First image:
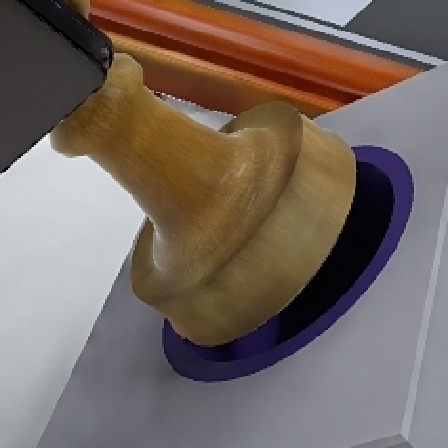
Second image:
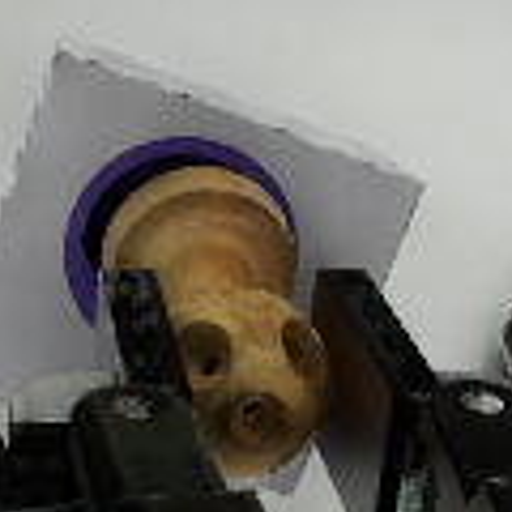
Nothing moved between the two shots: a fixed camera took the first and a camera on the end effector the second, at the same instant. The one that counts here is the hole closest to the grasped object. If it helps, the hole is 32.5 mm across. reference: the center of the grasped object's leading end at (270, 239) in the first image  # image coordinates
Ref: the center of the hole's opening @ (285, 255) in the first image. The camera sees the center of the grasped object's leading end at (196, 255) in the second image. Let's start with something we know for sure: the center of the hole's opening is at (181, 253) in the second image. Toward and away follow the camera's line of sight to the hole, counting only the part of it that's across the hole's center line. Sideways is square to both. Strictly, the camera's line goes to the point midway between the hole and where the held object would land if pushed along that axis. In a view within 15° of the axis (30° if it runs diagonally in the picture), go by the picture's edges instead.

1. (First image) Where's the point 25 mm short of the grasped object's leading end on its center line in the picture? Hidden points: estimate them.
(108, 119)
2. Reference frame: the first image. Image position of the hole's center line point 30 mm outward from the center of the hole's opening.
(126, 84)
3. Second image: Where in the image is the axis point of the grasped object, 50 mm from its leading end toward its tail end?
(250, 408)
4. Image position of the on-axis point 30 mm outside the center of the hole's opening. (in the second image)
(199, 303)
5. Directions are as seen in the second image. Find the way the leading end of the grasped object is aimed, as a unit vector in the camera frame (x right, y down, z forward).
[0.01, -0.31, 0.95]
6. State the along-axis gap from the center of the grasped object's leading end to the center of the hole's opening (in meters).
0.0042 m
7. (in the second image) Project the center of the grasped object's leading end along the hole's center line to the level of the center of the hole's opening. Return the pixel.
(194, 249)
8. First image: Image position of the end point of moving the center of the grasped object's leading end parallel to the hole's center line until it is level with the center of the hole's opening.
(290, 261)
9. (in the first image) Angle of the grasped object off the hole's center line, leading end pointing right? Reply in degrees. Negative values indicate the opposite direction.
9.1
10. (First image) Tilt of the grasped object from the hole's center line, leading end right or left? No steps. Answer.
Right
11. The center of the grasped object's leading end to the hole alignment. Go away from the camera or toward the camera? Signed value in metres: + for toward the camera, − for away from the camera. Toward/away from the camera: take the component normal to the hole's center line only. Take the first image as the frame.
-0.0021
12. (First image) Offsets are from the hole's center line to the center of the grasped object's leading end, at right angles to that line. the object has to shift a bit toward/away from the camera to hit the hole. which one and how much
away, 2.1 mm
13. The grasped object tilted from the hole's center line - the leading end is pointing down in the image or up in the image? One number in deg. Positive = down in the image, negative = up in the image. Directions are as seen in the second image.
-8.6
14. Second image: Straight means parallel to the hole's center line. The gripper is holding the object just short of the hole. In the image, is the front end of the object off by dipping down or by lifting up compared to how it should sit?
up
